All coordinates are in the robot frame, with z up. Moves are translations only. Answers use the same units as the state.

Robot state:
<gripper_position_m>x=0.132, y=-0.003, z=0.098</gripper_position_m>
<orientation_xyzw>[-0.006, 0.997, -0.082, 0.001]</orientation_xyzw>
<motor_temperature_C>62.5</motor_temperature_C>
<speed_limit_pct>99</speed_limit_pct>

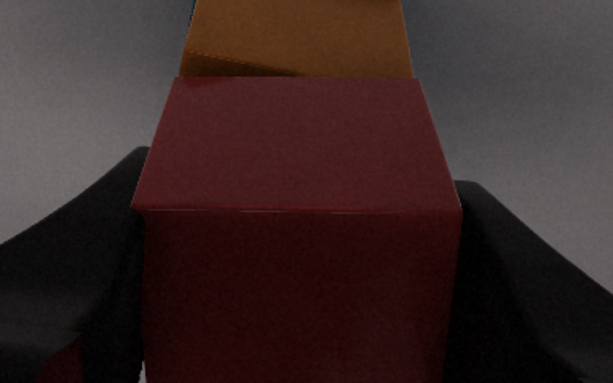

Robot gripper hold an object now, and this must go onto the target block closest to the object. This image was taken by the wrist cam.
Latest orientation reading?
[-0.006, 0.997, -0.082, 0.001]
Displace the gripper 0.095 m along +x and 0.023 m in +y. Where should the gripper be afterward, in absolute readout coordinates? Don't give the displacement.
x=0.227, y=0.020, z=0.098
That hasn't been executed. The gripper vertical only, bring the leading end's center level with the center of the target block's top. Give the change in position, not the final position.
x=0.000, y=0.000, z=-0.005
